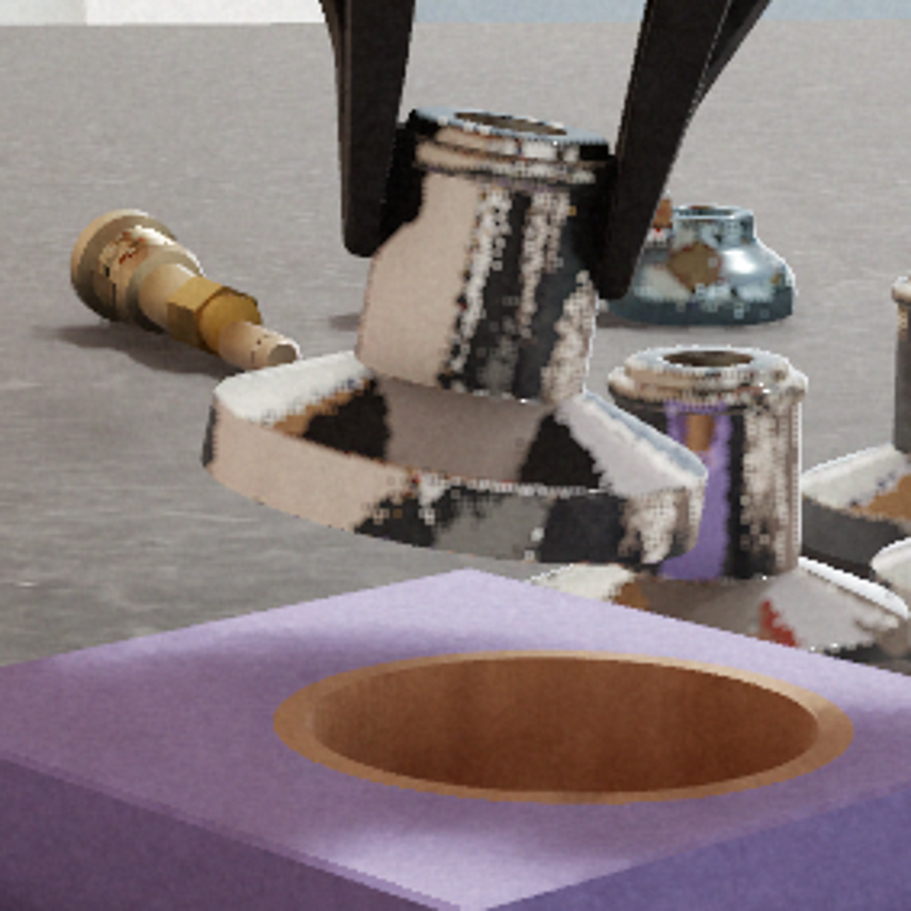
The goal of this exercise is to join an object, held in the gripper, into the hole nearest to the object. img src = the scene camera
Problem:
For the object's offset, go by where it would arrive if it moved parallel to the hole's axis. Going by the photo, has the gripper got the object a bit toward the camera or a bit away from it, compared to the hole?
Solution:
A bit away from the camera, 3.9 mm.
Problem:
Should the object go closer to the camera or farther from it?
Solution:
Closer
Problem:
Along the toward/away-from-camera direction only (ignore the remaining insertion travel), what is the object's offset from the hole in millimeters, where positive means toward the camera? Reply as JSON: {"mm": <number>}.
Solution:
{"mm": -3.9}
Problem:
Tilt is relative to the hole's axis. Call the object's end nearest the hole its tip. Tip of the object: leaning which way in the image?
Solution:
Left
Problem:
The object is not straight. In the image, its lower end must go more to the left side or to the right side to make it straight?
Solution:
right
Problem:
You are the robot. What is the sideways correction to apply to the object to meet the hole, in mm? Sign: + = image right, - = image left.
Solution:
+12.8 mm
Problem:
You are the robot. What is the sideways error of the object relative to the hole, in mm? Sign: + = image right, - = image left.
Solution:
-12.8 mm
